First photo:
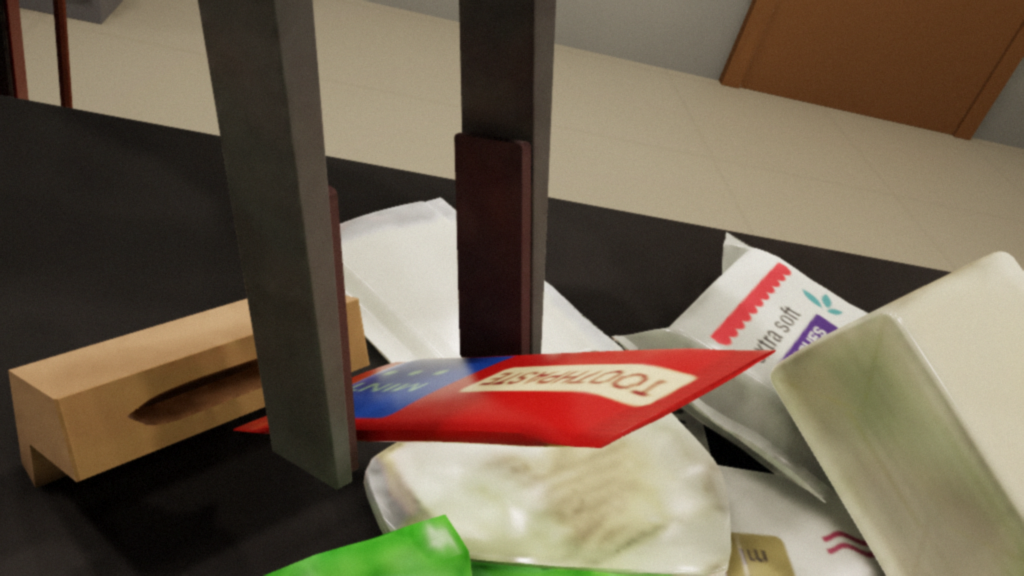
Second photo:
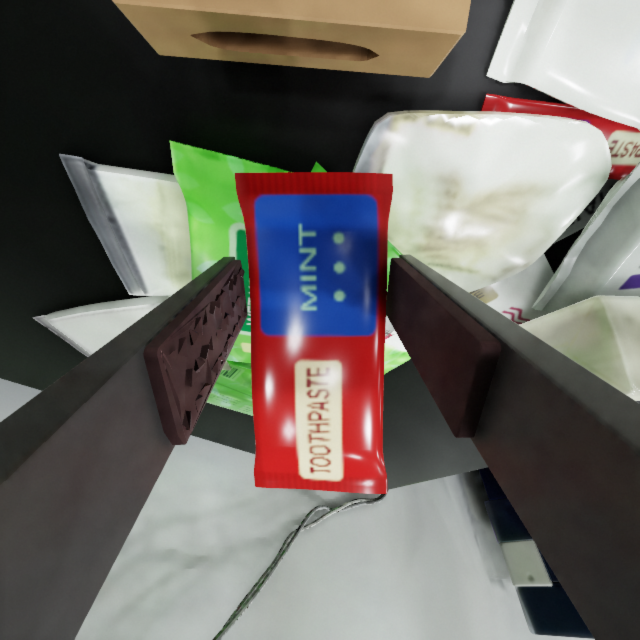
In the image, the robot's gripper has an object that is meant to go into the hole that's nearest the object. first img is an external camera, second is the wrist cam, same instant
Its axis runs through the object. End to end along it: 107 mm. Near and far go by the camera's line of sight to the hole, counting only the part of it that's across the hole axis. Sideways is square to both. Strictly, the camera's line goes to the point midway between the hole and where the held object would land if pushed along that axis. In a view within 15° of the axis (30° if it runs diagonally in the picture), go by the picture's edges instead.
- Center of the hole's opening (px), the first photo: (227, 384)
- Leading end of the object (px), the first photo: (320, 393)
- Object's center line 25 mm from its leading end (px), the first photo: (384, 392)
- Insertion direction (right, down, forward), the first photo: [-0.71, -0.11, 0.70]
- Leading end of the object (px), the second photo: (314, 172)
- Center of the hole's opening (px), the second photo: (287, 46)
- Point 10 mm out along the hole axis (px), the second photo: (286, 89)
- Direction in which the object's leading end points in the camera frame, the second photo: [-0.03, -0.99, -0.11]
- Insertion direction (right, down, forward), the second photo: [0.06, -0.95, -0.29]
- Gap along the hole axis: 30.6 mm
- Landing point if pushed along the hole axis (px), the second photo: (320, 47)
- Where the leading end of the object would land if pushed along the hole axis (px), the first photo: (258, 370)
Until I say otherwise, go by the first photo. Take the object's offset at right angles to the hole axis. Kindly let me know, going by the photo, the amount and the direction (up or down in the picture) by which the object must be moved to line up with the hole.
Down, 6.2 mm
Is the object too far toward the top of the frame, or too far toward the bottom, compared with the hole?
Too far toward the top
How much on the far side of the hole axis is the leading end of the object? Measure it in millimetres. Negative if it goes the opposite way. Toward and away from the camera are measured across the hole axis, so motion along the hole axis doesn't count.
+6.7
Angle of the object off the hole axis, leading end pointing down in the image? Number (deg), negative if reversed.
+11
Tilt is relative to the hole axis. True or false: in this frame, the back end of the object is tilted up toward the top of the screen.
True
